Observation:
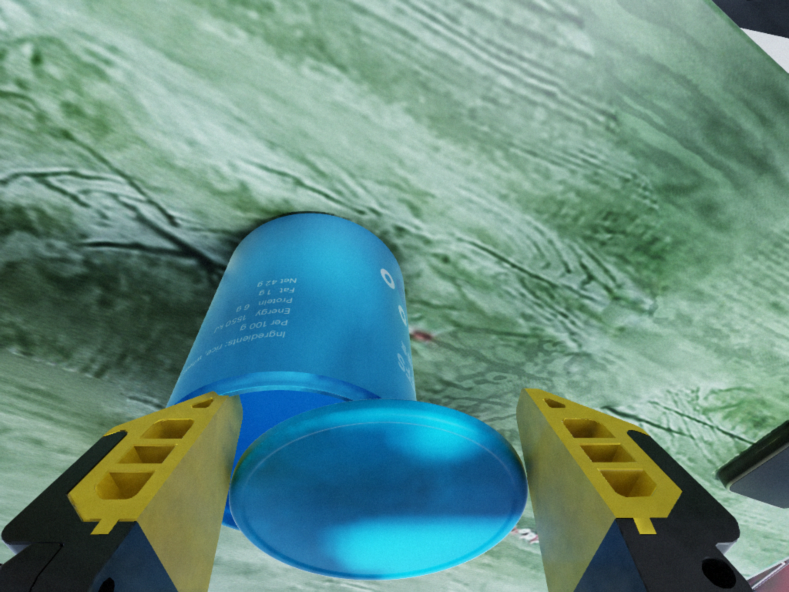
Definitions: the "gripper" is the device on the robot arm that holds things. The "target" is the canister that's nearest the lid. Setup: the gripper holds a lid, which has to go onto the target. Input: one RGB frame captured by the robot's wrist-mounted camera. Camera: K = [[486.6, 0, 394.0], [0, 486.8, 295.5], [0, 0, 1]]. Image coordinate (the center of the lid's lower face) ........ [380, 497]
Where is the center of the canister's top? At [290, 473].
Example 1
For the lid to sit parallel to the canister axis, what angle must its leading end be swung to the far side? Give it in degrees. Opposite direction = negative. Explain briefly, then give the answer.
If it were straight, the lid would be seen about 58° from end-on
It's seen about 58° from end-on
Its tail end leans 58 - 58 = 0°
Final answer: 0
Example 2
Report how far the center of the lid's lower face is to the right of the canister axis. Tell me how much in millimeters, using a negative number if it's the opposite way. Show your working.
Leading end at [380, 497], canister at [290, 473]
Gap along the axis ≈ 9.9 mm
Pushed straight on, it lands at [379, 472]
Its miss has a component of 88.9 px right
Scale that way ≈ 2.78 px/mm
Offset = 88.9 / 2.78 = 32.0 mm
Final answer: +32.0
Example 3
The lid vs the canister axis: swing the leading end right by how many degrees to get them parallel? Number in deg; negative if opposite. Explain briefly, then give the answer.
Leading end at [380, 497]
10 mm back along its center line: [380, 525]
If it were straight, that would be at [380, 525]
The difference has a component of 0.3 px left
At about 3.01 px/mm, that's 0.3 / 3.01 = 0.1 mm
Its tail end leans asin(0.1 / 10) = 1° that way, so its leading end points right
Final answer: -1
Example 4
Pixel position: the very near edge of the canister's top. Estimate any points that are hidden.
[287, 385]
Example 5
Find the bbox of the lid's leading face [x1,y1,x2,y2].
[231, 397, 524, 567]
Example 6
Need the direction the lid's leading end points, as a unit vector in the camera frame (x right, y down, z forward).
[-0.04, -0.58, 0.81]
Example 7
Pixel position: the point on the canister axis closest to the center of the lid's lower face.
[286, 499]
